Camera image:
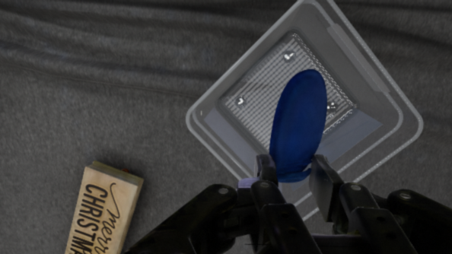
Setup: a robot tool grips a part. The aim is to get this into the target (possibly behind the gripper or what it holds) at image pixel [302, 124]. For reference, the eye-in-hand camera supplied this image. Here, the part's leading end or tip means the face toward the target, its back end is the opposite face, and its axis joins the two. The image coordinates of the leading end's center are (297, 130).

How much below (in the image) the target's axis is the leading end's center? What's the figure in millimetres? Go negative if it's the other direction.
2.3

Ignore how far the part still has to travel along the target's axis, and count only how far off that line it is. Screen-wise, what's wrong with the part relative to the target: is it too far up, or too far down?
It's too far down on the screen.

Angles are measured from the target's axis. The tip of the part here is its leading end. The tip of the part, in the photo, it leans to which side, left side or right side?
left

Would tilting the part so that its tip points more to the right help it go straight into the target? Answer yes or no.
yes

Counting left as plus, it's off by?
3.2 mm

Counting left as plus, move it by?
-3.2 mm

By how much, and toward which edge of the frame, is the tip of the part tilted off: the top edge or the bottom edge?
6° toward the top edge

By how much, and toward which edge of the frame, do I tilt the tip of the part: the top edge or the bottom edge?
6° toward the bottom edge

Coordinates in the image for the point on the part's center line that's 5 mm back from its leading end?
(299, 133)

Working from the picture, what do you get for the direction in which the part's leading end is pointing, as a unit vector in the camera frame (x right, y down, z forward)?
[0.00, -0.44, 0.90]

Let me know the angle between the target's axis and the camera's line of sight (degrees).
16°

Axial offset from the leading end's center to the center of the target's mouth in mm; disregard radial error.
5.1 mm

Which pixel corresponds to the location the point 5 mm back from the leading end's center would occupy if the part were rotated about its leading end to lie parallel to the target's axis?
(298, 132)

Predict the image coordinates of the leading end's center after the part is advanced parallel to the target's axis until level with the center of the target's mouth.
(296, 128)
